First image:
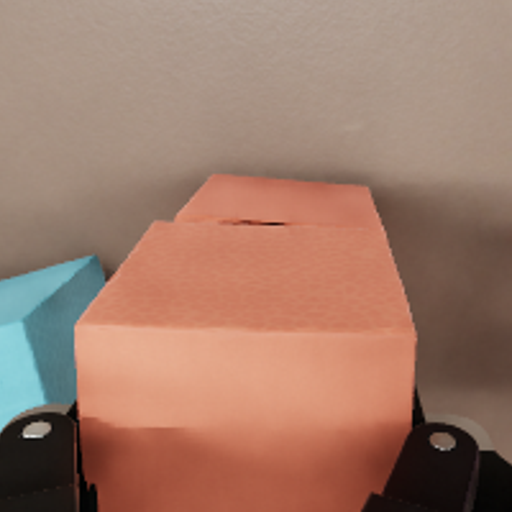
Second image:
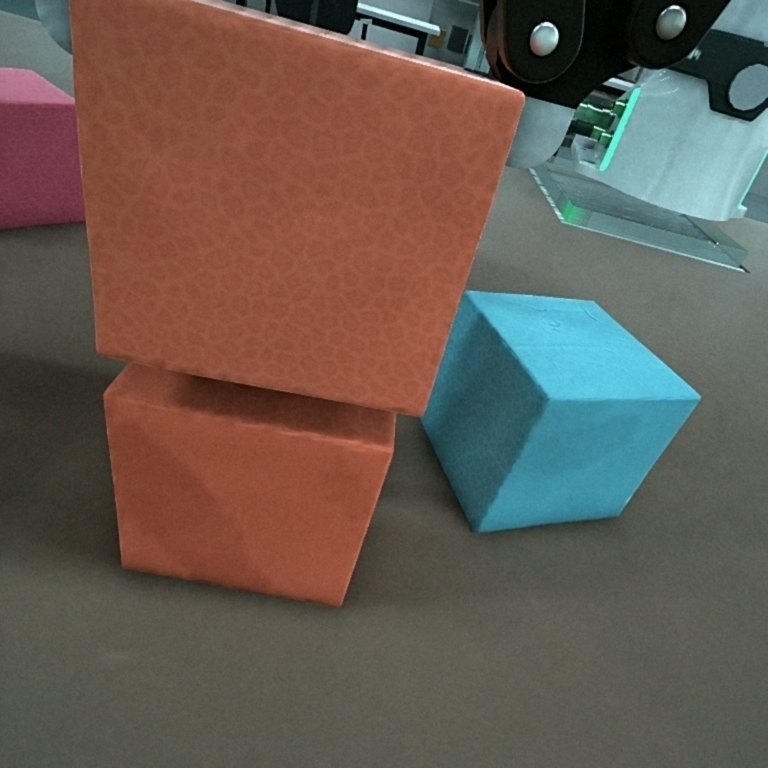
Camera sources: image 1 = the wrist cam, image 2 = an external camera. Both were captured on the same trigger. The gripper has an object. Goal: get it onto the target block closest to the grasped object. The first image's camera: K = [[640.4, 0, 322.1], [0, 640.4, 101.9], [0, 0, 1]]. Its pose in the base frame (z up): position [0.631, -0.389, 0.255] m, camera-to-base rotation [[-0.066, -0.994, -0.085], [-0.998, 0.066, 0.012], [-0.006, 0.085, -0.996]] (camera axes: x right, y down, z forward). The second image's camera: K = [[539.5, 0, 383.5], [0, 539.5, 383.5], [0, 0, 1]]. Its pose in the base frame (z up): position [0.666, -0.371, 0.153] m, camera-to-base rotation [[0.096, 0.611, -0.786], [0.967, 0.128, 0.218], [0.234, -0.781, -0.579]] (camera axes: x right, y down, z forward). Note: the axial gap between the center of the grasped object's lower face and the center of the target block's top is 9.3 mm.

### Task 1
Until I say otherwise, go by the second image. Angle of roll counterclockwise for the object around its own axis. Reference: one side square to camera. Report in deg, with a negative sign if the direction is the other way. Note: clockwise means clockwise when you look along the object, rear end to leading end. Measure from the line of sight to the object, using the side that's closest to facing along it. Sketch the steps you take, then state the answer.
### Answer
Across its leading end, its midline runs from (147, 294) to (412, 345)
Square to the camera, that would run from (145, 297) to (411, 342)
So it's rolled about 3° clockwise
Answer: -3

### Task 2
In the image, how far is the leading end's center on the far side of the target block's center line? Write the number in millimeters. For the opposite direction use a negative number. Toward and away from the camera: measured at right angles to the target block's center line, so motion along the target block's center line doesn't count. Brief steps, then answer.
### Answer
The second image: leading end at (284, 320), target block at (285, 342)
The first image: leading end at (269, 327), target block at (269, 329)
Let g be the gap along the axis, d the offset away from the second image's camera, and s the offset to the right in the second image
s ≈ -0.9 mm
In the second image it looks 5.1 mm out along the axis: 0.83 g + 0.55 d = 5.1
In the first image it looks -0.6 mm out along the axis: 0.42 g + 0.88 d + 0.21 s = -0.6
Solving: g = 9.4 mm, d = -5.0 mm
Answer: -5.0

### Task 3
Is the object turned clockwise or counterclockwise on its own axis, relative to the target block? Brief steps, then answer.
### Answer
Across its leading end, its midline runs from (147, 294) to (412, 345)
Matched to the target block, that would run from (151, 289) to (412, 350)
So it's rolled about 5° counterclockwise
Answer: Counterclockwise

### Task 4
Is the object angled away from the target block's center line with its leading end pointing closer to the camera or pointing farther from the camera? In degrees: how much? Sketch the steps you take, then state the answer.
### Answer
Leading end at (284, 320)
50 mm back along its center line: (320, 82)
If it were straight, that would be at (320, 85)
The difference has a component of 2.8 px farther from the camera
At about 0.92 px/mm, that's 2.8 / 0.92 = 3.0 mm
Its rear end leans asin(3.0 / 50) = 3° that way, so its leading end points closer to the camera
Answer: Closer, 3°
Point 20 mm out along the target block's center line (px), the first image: (262, 364)
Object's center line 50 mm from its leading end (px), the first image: (247, 453)
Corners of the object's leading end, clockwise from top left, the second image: (184, 248), (404, 294), (423, 420), (91, 362)
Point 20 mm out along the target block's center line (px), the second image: (296, 270)
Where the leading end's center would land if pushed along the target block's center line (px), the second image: (280, 353)
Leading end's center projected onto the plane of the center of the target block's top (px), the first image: (272, 313)
